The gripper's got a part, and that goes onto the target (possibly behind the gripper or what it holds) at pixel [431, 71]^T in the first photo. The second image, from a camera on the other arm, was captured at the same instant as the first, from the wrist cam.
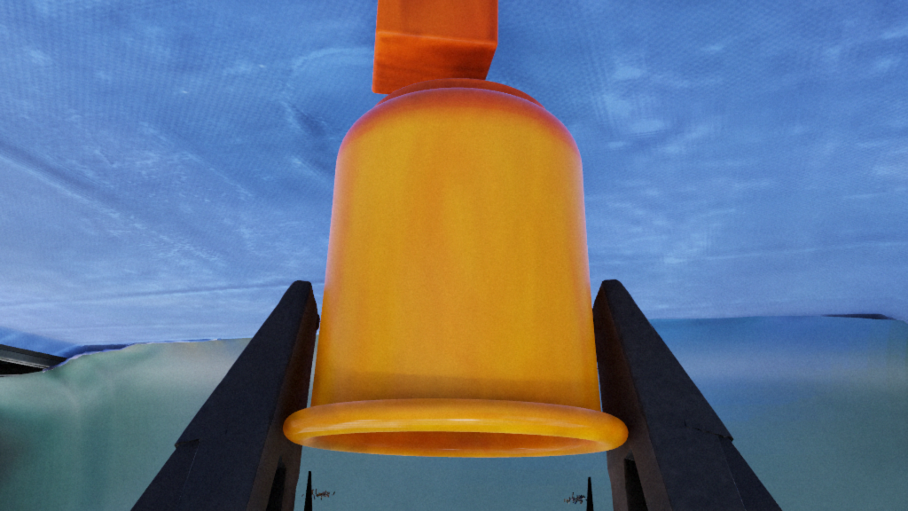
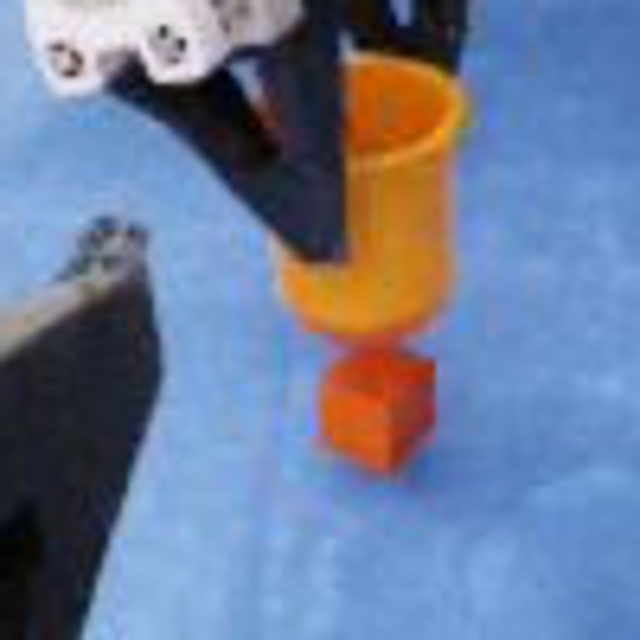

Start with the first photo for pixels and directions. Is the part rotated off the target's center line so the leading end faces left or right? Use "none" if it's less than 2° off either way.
none
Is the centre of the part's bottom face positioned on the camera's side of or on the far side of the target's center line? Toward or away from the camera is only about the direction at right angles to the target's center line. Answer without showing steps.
camera's side
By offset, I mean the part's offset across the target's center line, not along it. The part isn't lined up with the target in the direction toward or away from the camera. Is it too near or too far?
Too near
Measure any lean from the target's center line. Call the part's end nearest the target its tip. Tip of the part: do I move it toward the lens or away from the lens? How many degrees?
Toward the lens, 2°
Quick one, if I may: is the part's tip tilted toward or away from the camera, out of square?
Away
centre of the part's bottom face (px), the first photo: (459, 128)
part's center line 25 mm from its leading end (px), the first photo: (458, 241)
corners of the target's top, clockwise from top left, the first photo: (374, 31), (500, 44), (478, 105), (370, 95)
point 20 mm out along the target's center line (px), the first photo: (427, 154)
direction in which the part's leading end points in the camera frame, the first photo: [0.02, -0.94, 0.33]
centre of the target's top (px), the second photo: (374, 369)
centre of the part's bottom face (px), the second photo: (368, 306)
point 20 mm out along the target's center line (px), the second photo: (372, 312)
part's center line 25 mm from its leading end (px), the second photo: (362, 231)
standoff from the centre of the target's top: 16.2 mm
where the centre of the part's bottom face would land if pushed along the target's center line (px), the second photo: (370, 351)
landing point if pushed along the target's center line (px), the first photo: (461, 60)
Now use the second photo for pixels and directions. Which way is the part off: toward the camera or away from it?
Away from the camera, 7.9 mm.
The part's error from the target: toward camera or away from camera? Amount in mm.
Away from camera, 7.9 mm.
